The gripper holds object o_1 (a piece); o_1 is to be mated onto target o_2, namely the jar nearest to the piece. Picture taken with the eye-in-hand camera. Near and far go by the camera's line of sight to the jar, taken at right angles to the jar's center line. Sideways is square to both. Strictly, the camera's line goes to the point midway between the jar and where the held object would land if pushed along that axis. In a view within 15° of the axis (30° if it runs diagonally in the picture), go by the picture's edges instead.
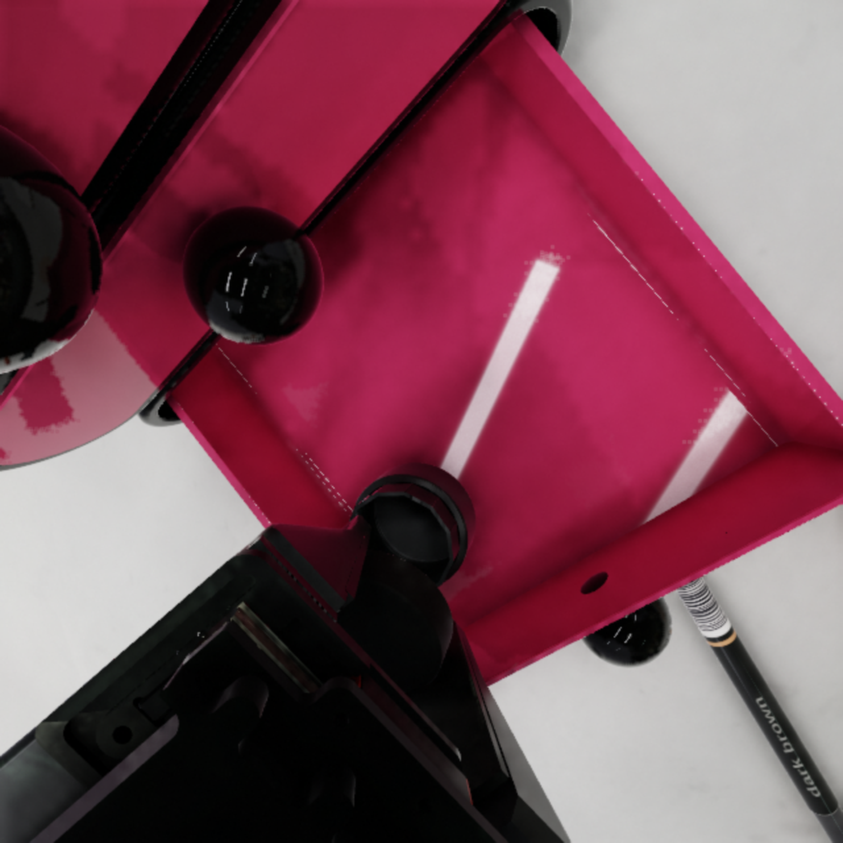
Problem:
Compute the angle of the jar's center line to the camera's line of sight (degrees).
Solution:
32
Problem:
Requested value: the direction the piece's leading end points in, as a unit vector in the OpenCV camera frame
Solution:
[0.33, -0.40, 0.85]
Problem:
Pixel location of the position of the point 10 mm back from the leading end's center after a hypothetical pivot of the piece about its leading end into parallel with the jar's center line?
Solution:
(372, 625)
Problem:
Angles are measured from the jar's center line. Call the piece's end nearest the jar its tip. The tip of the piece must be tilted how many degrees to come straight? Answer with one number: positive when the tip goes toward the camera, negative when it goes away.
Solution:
-12°
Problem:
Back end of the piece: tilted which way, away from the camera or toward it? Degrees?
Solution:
Away from the camera, 12°
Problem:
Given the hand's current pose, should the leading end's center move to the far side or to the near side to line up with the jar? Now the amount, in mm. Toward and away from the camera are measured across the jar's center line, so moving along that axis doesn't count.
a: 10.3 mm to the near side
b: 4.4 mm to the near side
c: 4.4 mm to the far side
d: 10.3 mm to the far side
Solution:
a
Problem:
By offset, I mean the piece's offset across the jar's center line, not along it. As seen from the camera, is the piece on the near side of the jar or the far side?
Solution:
far
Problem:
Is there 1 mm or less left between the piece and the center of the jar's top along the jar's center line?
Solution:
no
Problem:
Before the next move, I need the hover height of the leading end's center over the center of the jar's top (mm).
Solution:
18.2
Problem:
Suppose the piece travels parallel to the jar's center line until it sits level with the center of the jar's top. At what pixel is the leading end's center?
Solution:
(402, 580)
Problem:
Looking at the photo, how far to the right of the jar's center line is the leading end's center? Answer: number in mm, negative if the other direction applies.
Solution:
+8.7
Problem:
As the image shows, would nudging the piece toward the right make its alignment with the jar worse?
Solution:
Yes
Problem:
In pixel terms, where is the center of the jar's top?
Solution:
(397, 545)
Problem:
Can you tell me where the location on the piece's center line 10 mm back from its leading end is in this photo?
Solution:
(371, 630)
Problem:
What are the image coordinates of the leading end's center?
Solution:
(384, 607)
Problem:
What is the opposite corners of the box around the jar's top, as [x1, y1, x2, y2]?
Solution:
[345, 491, 453, 597]
